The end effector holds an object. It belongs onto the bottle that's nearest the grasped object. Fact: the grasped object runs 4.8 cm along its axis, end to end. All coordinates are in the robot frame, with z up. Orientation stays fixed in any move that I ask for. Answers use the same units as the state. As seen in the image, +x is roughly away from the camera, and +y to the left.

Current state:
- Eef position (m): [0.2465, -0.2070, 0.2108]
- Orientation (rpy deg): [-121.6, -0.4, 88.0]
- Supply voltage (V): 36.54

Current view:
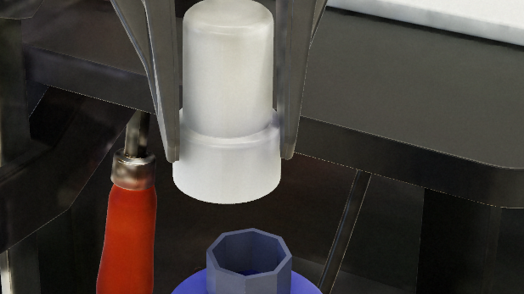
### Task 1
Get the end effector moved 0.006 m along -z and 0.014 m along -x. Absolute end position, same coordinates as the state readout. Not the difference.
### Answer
[0.2325, -0.2070, 0.2048]
